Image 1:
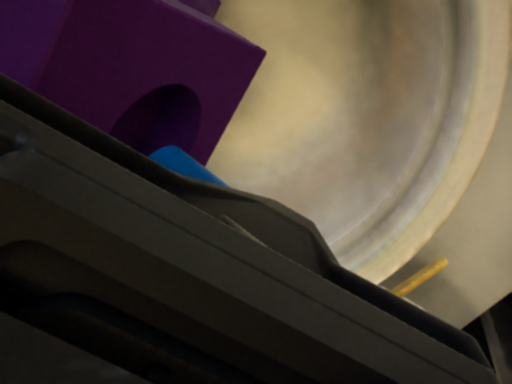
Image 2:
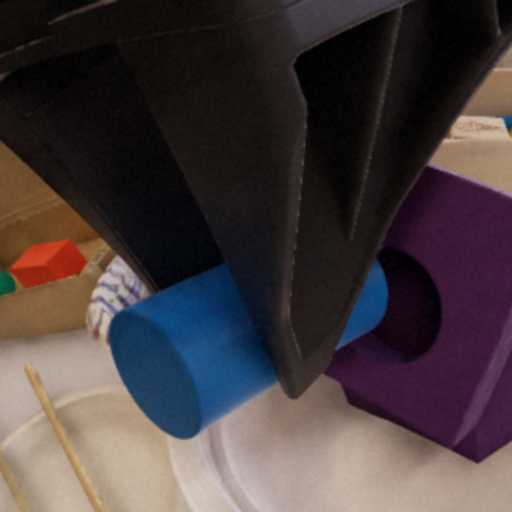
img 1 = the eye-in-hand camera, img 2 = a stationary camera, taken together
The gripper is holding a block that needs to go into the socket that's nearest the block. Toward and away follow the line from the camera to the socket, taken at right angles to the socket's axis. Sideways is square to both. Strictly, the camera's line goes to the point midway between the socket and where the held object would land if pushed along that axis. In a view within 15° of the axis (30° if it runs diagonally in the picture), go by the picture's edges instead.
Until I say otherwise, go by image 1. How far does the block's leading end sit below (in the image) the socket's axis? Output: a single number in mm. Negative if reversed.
11.3

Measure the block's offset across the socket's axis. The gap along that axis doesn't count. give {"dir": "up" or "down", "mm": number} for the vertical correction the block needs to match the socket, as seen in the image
{"dir": "up", "mm": 11.3}

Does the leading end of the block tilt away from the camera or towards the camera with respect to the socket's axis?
Towards

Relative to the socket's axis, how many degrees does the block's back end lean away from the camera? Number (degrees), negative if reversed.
13
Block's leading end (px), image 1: (138, 196)
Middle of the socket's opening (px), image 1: (152, 145)
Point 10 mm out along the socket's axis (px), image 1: (182, 167)
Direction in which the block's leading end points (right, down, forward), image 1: [-0.79, -0.60, 0.17]
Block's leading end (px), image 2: (340, 281)
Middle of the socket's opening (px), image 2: (383, 306)
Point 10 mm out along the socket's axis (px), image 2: (364, 312)
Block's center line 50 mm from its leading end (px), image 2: (186, 357)
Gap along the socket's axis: 5.0 mm
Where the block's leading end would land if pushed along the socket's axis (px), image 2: (350, 279)
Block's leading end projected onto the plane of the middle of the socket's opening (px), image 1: (123, 184)

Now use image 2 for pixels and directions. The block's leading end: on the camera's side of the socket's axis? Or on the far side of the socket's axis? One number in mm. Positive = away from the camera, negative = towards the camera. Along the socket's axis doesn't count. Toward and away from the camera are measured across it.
7.0

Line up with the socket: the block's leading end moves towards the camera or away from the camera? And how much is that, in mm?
Towards, 7.0 mm
